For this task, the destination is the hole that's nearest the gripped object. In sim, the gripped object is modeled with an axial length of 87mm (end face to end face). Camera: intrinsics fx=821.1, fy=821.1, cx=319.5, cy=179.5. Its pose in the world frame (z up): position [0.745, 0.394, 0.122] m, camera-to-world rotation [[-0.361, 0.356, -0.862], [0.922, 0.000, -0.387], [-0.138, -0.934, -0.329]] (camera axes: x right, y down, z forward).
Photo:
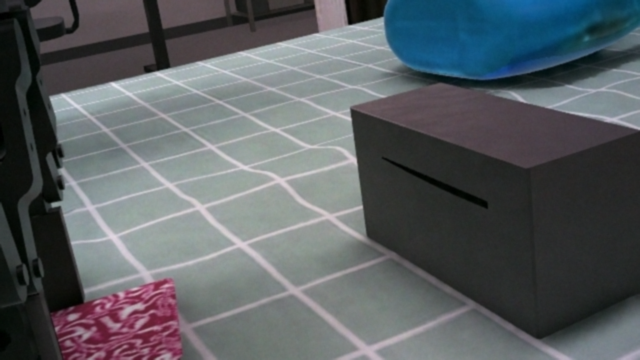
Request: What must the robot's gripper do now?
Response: Tilt the gripped object's tail end 14.7° towards the camera, pivoting on its leading end. Shift the gripped object 14.6 mm up in the image and 33.7 mm towards the camera. Then push it straight in.

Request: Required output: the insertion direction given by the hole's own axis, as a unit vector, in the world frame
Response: [-0.74, 0.67, 0.00]

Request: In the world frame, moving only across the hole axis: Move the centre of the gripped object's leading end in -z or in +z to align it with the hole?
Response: +z

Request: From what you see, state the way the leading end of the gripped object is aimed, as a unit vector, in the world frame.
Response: [-0.56, 0.83, 0.08]

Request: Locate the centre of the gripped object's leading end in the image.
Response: (178, 313)

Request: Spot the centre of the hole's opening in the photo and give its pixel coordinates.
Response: (429, 180)

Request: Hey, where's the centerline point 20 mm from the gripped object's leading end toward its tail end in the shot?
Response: (114, 333)

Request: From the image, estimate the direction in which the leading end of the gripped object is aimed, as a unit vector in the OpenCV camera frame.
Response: [0.95, -0.28, 0.13]

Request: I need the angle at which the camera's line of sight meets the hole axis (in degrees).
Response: 60.2

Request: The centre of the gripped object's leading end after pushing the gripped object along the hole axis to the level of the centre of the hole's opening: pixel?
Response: (398, 238)

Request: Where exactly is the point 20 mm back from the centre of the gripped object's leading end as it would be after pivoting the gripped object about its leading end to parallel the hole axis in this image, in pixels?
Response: (114, 335)
